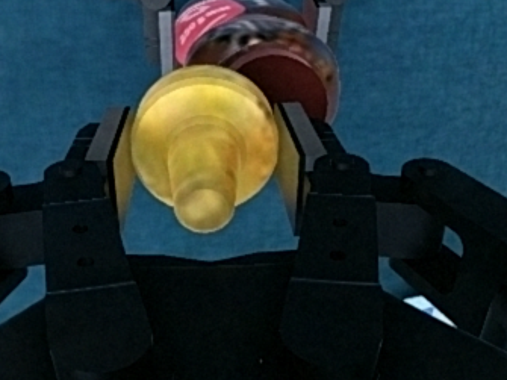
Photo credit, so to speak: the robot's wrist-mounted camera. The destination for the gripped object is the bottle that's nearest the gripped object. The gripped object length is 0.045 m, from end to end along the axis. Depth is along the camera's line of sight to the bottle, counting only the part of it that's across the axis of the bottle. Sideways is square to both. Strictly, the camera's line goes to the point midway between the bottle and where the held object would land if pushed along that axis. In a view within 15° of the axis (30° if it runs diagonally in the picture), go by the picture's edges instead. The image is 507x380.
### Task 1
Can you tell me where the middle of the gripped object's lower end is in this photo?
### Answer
[204, 131]
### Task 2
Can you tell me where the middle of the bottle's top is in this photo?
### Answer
[273, 109]
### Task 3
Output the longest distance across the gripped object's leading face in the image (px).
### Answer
138
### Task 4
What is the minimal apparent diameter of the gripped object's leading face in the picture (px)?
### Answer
128
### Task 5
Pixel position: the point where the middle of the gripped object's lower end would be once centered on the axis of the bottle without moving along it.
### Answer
[281, 122]
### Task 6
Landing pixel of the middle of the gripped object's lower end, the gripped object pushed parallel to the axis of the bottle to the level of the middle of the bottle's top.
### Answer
[201, 117]
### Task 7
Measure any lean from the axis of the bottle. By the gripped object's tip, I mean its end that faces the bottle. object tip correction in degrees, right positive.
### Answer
-3
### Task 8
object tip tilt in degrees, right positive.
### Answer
3
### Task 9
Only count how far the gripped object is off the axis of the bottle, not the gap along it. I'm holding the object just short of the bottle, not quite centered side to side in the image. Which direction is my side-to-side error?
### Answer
Leftward.
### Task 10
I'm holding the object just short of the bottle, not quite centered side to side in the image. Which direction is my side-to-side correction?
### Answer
Rightward.
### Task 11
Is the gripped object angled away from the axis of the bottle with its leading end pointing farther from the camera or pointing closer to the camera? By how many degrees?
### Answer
1 degree farther
